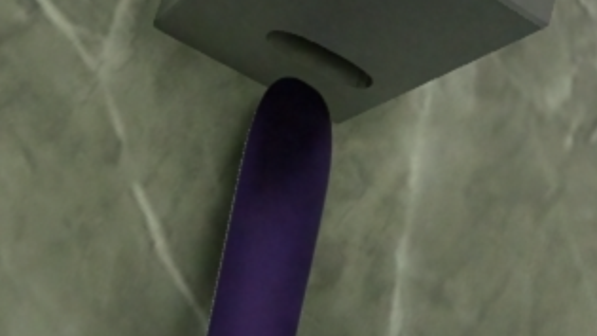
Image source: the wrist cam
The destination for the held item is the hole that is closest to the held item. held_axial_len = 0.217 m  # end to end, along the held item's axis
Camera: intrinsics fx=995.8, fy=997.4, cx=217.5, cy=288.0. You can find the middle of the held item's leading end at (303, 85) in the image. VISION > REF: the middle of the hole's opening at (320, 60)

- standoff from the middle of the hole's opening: 4.6 mm
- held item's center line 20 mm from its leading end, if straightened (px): (273, 182)
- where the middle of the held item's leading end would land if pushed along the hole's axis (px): (309, 63)
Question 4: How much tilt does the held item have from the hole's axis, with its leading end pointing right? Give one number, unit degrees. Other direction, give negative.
-4
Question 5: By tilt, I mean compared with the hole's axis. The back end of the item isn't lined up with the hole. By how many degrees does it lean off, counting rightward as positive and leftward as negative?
+4°
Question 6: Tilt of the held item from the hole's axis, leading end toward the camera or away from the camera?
away
